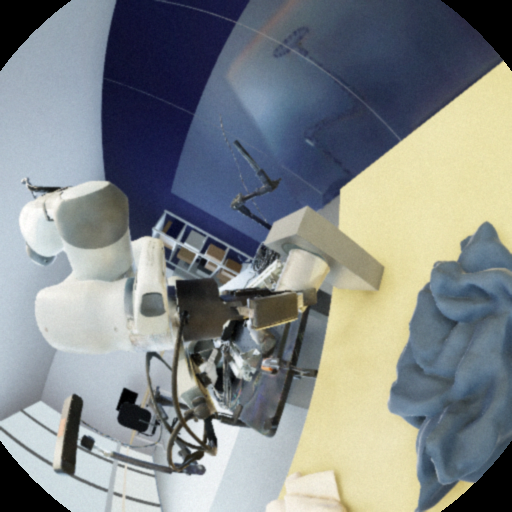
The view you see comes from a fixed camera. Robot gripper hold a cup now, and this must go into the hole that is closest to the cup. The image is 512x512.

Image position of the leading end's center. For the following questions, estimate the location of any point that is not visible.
[309, 261]
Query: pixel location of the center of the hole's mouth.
[304, 255]
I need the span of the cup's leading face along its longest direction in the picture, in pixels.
44
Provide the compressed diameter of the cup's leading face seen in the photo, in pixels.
16
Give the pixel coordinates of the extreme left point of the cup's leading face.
[289, 251]
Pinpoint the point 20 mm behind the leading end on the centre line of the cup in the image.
[303, 273]
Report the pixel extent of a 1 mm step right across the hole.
0.7
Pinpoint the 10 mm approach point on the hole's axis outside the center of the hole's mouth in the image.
[302, 261]
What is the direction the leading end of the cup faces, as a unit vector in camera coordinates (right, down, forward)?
[0.49, -0.83, 0.27]
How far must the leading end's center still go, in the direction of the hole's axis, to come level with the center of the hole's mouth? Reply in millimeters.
6 mm
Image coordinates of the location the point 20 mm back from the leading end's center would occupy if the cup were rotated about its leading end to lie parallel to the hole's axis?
[304, 273]
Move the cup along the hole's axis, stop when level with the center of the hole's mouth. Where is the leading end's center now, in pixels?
[310, 258]
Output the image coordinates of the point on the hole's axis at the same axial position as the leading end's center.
[303, 258]
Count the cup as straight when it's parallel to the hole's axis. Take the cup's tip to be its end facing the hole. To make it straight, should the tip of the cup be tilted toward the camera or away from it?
The tip should be tilted 3° toward the camera.
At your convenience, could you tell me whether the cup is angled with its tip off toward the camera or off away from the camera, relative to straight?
Away
